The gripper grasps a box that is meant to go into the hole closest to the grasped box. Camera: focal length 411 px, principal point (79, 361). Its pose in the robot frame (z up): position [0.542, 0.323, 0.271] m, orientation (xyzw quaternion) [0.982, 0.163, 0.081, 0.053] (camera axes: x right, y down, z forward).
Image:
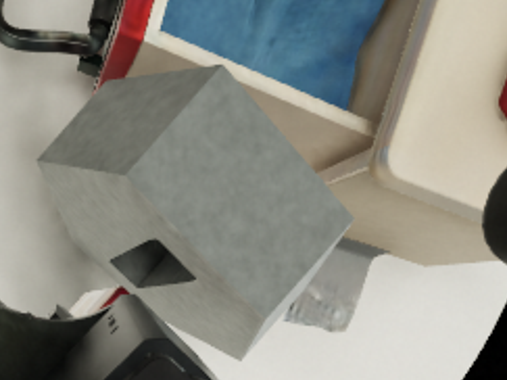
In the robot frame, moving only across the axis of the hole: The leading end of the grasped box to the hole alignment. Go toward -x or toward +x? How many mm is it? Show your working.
Move to the right ≈ 0.8 mm, along [0.91, -0.38, 0.16]
Move further from the camera ≈ -4.5 mm, along [0.15, -0.06, -0.99]
x: 0.8 × 0.91 + -4.5 × 0.15 = 0.1 mm
Answer: 0.1 mm +x

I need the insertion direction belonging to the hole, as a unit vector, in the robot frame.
[0.38, 0.92, 0.00]

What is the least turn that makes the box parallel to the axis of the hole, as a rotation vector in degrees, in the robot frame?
[1, 0, 1]

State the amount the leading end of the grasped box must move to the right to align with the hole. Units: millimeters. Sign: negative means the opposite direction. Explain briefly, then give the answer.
Leading end at (114, 300), hole at (144, 268)
Gap along the axis ≈ 19.3 mm
Pushed straight in, it lands at (141, 269)
Its miss has a component of 1.8 px to the left
Scale that way ≈ 2.18 px/mm
Offset = 1.8 / 2.18 = 0.8 mm
Answer: 0.8

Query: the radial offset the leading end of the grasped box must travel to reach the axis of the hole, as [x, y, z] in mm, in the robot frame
[0.1, 0.0, 4.6]

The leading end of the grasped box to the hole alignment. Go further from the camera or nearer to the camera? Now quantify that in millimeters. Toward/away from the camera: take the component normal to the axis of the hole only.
Hard to tell from this view: probably between 9.0 mm nearer and 6.0 mm further. A closer look or another angle would help.

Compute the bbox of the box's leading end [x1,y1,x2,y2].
[86, 283, 153, 314]

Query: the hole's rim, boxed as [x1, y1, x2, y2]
[108, 236, 199, 289]

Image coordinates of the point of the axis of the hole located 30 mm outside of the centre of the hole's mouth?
(100, 318)

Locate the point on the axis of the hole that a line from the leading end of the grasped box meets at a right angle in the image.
(116, 300)
